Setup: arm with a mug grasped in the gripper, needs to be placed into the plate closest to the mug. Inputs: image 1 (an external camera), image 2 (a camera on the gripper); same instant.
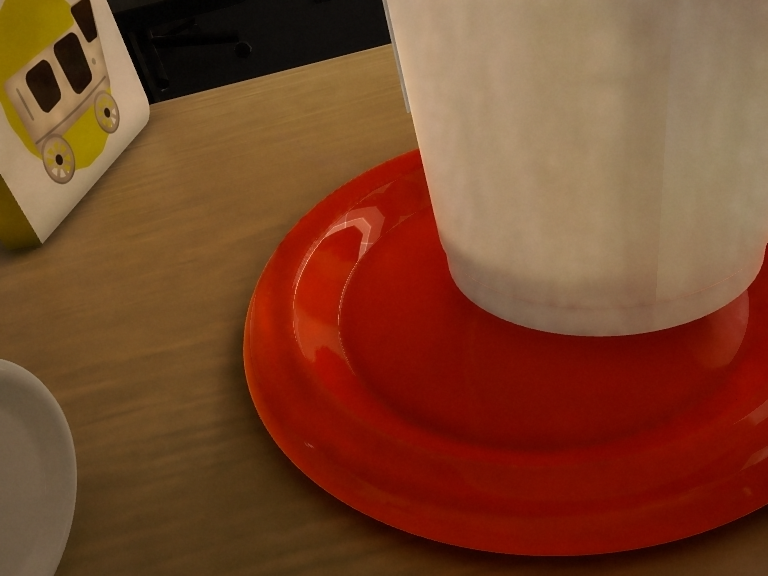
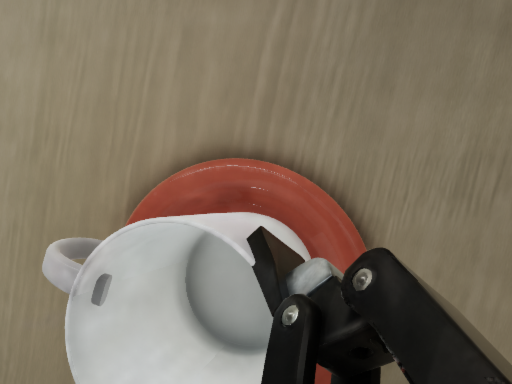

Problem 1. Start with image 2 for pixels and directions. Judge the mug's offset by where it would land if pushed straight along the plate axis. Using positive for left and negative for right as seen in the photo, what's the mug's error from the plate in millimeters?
-10 mm
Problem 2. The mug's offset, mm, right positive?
10 mm
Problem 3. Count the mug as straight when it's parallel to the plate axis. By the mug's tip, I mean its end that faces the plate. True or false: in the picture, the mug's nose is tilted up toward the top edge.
False
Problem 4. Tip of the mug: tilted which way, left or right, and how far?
4° to the right
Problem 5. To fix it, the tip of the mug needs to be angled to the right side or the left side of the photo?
It needs to be angled to the left side.
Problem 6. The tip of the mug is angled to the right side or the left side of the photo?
It is angled to the right side.
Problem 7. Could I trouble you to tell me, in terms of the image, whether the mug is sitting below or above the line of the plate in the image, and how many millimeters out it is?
Above, 11 mm
